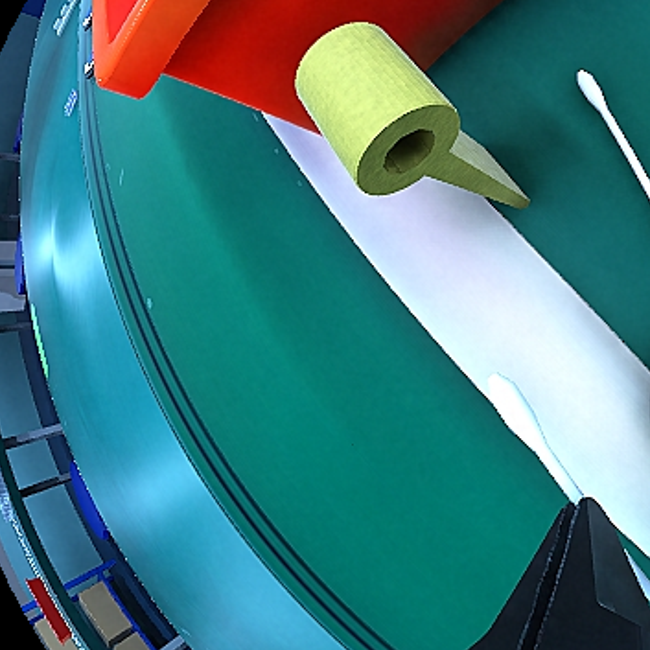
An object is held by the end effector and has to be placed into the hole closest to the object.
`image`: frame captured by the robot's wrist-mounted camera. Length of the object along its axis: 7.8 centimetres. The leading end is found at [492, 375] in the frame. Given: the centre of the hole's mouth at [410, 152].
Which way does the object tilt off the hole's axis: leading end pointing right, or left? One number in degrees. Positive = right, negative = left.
6

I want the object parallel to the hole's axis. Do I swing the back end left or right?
Right

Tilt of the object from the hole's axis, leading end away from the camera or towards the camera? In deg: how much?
1° towards

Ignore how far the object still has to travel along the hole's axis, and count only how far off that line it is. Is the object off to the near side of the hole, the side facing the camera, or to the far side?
far

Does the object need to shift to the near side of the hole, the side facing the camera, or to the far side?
near

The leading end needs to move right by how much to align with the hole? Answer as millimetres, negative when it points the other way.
11.2

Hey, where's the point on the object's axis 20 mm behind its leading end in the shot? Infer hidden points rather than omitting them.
[558, 471]

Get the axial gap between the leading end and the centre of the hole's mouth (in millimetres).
33.3

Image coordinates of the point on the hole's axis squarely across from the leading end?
[548, 325]

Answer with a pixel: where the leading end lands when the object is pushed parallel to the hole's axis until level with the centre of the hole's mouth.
[380, 227]

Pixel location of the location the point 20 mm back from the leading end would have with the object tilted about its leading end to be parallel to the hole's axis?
[567, 465]
